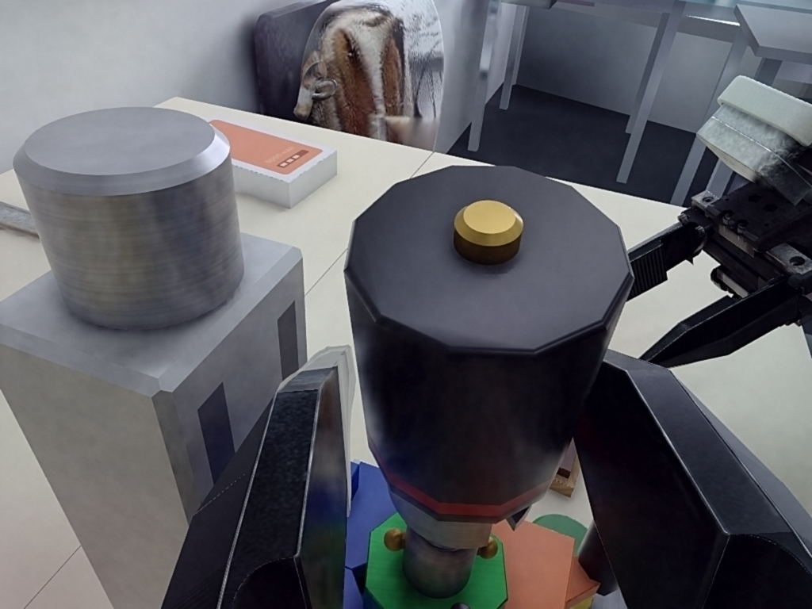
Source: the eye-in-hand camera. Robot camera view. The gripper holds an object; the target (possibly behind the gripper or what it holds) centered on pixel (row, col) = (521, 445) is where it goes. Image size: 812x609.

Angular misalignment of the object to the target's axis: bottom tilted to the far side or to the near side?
far side
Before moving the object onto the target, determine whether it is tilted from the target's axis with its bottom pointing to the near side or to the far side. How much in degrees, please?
far side, 11°
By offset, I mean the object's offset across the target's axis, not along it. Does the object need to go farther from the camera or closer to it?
Closer to the camera, by 7.4 mm.
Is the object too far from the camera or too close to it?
Too far from the camera, by 7.4 mm.
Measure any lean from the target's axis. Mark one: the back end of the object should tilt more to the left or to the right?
right
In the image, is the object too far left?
No
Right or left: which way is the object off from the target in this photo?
It's off to the right.
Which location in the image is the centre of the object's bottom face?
(460, 472)
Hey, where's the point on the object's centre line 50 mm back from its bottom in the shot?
(479, 308)
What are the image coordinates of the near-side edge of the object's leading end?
(446, 547)
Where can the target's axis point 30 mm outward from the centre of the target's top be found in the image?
(465, 421)
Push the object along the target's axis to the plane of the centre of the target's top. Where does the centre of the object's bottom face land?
(456, 492)
